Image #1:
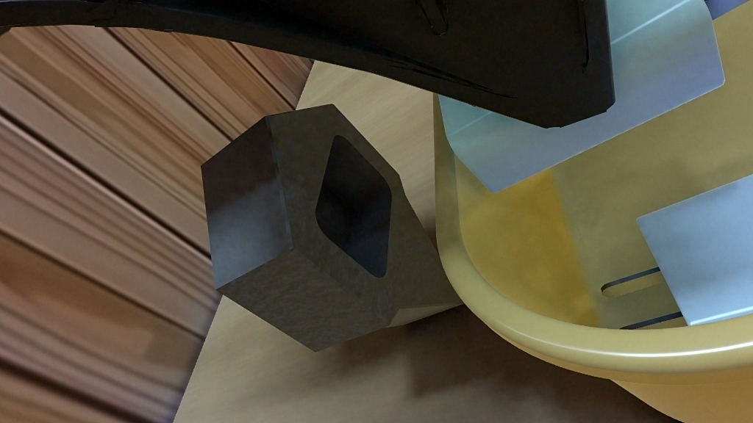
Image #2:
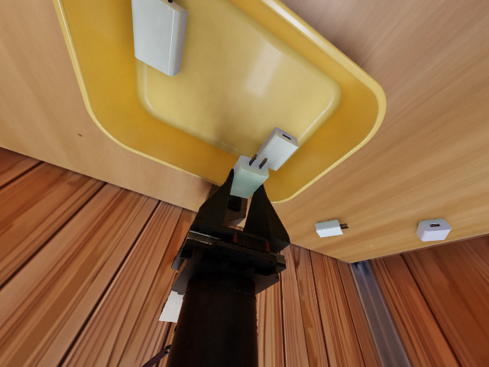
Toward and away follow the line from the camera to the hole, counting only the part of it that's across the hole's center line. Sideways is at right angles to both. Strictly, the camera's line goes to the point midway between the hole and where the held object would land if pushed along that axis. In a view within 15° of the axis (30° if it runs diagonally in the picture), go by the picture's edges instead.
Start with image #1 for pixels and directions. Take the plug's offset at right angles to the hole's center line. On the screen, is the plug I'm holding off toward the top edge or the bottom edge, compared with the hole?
top
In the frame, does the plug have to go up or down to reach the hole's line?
It has to go down in the frame.
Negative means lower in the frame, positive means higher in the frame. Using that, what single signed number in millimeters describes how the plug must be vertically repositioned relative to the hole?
-5 mm
